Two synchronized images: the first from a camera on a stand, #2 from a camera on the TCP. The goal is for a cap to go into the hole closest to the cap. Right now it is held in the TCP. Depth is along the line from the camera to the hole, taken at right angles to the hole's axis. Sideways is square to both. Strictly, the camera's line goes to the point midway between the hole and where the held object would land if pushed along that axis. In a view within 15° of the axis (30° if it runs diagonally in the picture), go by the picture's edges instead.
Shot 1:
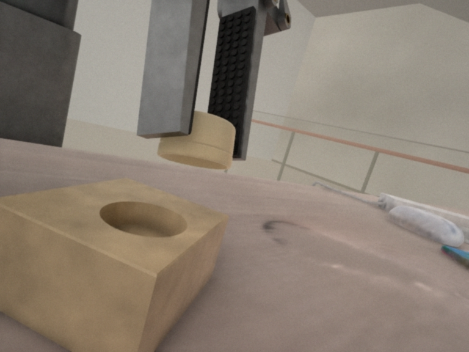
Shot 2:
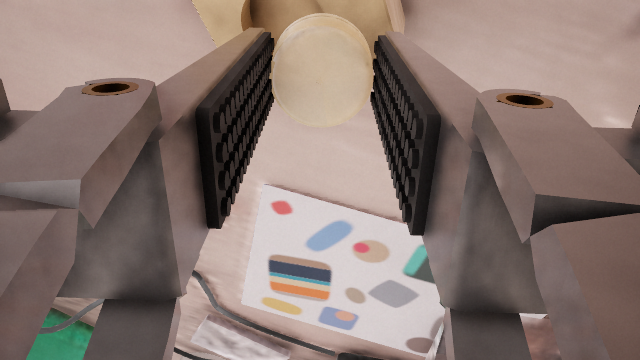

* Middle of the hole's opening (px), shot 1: (145, 217)
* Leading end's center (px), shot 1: (194, 162)
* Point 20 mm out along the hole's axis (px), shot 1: (158, 165)
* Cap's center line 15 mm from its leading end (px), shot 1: (200, 126)
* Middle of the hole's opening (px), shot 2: (283, 27)
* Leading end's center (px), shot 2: (322, 64)
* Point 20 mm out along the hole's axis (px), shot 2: (268, 55)
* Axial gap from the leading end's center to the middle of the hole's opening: 22.3 mm
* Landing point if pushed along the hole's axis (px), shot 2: (333, 31)
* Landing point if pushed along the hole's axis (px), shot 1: (181, 212)
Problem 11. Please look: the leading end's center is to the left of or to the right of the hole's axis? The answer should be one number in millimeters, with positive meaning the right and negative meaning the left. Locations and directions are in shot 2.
16.1
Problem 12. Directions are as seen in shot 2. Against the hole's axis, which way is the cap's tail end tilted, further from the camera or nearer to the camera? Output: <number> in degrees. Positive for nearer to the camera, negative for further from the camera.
17
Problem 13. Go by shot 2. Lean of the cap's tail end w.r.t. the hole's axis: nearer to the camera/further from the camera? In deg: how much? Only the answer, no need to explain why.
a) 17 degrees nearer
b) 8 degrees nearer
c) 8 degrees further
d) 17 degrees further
a
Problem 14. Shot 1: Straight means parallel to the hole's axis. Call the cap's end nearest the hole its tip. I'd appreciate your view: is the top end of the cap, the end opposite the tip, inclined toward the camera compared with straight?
No
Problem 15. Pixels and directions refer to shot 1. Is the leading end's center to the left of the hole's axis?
No
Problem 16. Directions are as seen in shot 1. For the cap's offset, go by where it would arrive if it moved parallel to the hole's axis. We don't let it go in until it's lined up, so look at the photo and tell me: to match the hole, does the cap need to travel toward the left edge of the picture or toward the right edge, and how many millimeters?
Toward the left edge, 12.7 mm
